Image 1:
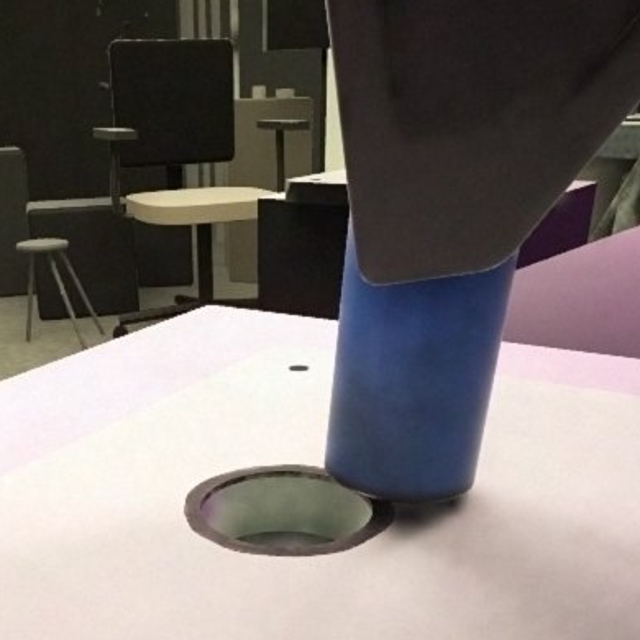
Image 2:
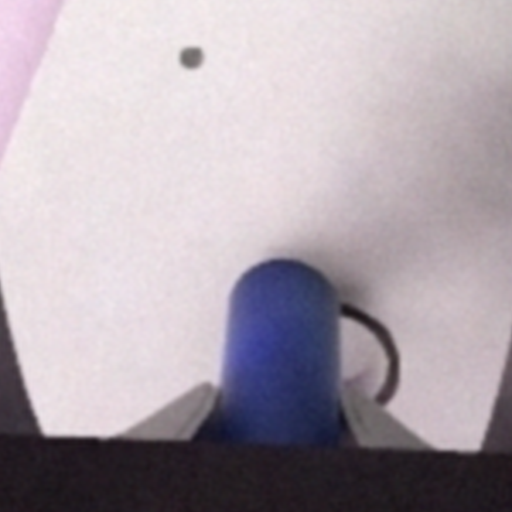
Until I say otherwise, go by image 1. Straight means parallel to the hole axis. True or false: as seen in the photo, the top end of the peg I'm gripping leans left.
False

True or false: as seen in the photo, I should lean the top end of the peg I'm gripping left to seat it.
True

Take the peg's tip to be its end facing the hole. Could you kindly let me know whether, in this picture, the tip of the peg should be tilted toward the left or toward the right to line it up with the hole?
The tip should be tilted toward the right.

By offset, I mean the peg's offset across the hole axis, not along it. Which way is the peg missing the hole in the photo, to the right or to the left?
It's missing it to the right.

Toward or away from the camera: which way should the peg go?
Toward the camera

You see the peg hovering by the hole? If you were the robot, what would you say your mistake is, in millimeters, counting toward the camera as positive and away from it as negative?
-5.5 mm
